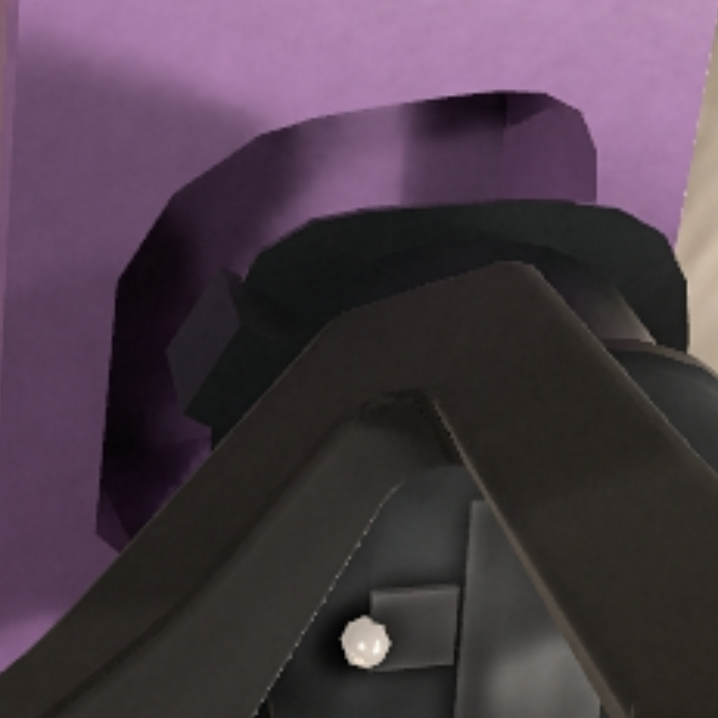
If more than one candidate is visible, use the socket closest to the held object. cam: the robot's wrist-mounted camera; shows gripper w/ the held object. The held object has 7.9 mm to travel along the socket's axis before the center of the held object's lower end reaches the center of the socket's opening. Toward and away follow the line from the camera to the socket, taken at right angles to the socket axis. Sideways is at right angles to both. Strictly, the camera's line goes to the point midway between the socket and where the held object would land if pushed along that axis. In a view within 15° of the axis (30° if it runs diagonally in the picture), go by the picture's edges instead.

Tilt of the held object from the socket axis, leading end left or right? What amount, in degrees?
Right, 7°
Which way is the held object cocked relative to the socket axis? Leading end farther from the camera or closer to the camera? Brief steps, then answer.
Leading end at (423, 433)
20 mm back along its center line: (503, 604)
If it were straight, that would be at (568, 628)
The difference has a component of 50.2 px closer to the camera
At about 10.28 px/mm, that's 50.2 / 10.28 = 4.9 mm
Its tail end leans asin(4.9 / 20) = 14° that way, so its leading end points farther from the camera
Answer: Farther
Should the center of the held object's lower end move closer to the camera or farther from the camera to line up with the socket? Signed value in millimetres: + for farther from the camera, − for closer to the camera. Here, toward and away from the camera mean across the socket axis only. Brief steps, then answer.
Leading end at (423, 433), socket at (358, 329)
Gap along the axis ≈ 7.9 mm
Pushed straight in, it lands at (375, 368)
Its miss has a component of 40.7 px farther from the camera
Scale that way ≈ 9.83 px/mm
Offset = 40.7 / 9.83 = 4.1 mm
Answer: -4.1
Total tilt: 16°
